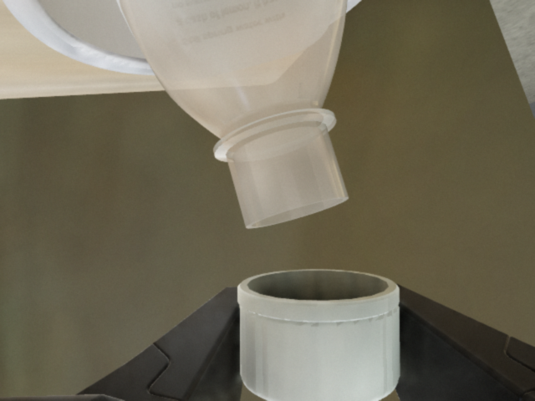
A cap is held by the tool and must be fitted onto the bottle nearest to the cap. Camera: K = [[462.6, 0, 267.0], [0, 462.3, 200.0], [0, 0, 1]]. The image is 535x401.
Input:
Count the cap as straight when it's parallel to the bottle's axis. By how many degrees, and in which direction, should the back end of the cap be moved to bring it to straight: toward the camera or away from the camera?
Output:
10°, toward the camera
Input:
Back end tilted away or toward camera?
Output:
away
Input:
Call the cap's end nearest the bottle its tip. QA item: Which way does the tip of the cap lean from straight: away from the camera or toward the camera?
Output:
The tip leans 10° toward the camera.
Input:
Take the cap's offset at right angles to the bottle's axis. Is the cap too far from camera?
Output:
No
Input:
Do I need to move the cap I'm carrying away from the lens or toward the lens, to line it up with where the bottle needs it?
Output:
I need to move it away from the lens.
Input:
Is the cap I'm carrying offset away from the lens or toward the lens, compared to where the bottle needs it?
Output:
It's offset toward the lens.
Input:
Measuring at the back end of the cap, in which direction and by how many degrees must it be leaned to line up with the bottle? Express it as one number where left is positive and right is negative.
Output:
-15°
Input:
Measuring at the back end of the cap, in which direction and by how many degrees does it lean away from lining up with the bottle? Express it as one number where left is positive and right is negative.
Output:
+15°
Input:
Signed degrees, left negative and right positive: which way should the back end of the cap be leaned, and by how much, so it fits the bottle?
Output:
+15°
